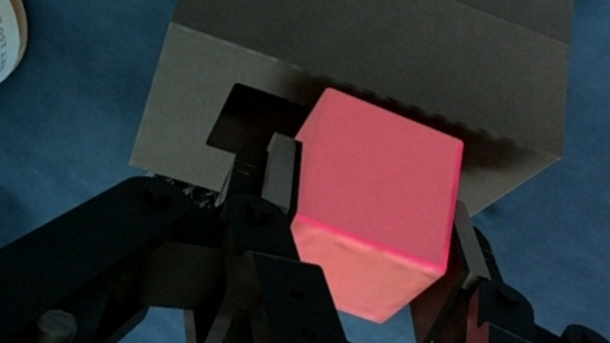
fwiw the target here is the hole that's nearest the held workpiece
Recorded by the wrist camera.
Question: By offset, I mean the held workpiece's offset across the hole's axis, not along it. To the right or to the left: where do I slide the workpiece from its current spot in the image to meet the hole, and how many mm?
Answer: To the left, 20 mm

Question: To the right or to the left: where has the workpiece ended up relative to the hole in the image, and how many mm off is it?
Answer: To the right, 20 mm

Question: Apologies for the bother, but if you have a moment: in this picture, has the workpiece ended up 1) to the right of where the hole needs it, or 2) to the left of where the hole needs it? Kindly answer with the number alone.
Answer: 1

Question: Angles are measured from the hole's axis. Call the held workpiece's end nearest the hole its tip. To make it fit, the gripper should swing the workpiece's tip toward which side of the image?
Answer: Left

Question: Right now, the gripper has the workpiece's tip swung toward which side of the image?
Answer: Right

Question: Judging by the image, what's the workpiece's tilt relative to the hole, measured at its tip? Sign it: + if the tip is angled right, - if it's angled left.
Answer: 1.8°

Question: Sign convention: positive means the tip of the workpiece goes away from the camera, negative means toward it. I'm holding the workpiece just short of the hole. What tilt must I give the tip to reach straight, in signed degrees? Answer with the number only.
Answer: -7.9

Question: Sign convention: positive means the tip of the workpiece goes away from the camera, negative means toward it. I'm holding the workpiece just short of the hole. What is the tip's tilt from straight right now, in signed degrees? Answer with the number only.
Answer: 7.9

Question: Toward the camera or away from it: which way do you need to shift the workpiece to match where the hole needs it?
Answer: Away

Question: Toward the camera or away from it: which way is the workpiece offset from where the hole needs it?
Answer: Toward

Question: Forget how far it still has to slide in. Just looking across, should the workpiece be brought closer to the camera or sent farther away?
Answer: farther away
